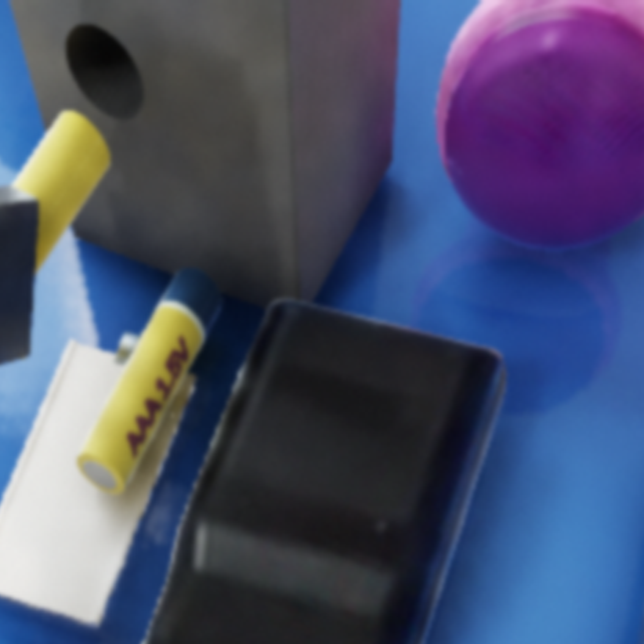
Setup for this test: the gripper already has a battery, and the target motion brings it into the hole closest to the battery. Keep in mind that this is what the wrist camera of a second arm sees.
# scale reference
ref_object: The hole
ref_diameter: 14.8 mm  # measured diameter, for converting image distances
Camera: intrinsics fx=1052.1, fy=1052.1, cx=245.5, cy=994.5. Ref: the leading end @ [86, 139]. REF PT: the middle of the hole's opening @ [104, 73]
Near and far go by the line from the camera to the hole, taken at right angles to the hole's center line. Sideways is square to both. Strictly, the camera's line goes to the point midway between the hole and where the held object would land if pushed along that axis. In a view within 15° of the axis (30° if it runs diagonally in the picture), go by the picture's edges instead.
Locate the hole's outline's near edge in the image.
[122, 45]
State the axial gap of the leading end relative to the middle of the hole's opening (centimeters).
0.9 cm
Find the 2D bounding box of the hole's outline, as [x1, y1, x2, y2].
[65, 24, 144, 119]
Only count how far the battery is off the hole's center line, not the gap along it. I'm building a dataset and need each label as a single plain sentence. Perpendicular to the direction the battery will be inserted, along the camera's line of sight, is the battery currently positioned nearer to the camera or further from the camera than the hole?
It is positioned further from the camera.
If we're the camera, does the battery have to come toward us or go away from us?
toward us
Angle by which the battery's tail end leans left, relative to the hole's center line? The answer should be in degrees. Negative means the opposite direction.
2
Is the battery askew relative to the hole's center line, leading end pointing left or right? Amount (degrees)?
right, 2 deg
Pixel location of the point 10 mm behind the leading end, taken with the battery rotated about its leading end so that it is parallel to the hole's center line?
[57, 184]
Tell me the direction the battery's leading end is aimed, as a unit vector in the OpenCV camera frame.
[0.54, -0.84, 0.03]
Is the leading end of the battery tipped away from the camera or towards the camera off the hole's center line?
towards
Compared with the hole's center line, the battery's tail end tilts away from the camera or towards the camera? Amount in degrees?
away, 8 deg
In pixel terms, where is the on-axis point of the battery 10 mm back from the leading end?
[53, 186]
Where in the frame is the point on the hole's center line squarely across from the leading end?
[79, 114]
